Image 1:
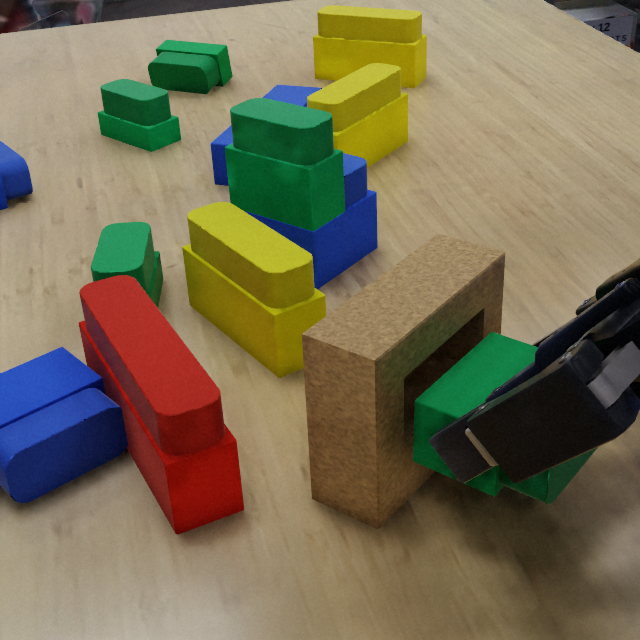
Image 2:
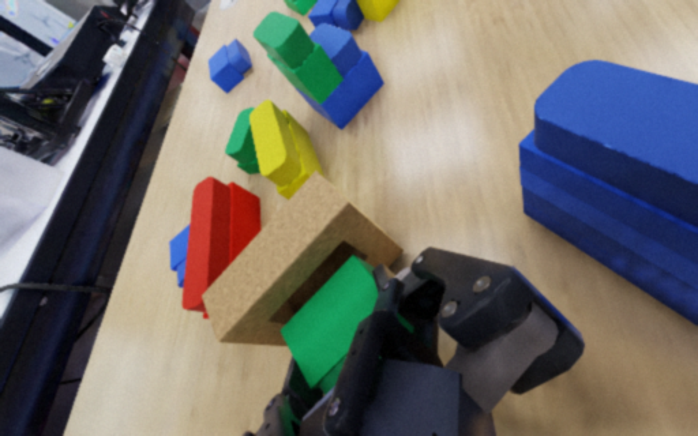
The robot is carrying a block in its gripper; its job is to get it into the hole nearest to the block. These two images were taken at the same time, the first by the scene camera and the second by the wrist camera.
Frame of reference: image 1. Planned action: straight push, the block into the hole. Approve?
No. Shift the block 7 mm up in the image and 3 mm closer to the camera. Then guide it straight in.
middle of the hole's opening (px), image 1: [445, 373]
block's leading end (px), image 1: [453, 394]
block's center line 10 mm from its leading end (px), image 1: [474, 402]
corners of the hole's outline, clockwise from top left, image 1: [404, 378], [484, 307], [481, 369], [404, 444]
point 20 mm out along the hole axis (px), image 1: [487, 388]
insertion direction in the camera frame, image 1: [-0.80, -0.28, 0.53]
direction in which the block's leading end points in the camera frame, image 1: [-0.80, -0.30, 0.52]
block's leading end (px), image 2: [329, 297]
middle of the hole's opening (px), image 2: [320, 287]
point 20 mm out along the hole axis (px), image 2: [337, 311]
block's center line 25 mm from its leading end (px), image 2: [352, 329]
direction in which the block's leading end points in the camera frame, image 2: [-0.55, -0.58, 0.60]
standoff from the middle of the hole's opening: 5 mm
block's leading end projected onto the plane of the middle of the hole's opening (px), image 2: [325, 291]
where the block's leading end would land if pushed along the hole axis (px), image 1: [443, 390]
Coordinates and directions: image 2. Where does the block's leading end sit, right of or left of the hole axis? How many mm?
right, 1 mm
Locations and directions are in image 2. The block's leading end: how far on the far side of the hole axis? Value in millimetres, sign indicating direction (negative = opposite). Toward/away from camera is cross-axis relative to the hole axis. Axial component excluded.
8
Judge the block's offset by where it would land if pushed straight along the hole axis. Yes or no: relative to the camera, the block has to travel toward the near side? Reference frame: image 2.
Yes
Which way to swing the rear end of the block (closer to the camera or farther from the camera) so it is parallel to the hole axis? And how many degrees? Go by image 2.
closer, 1°
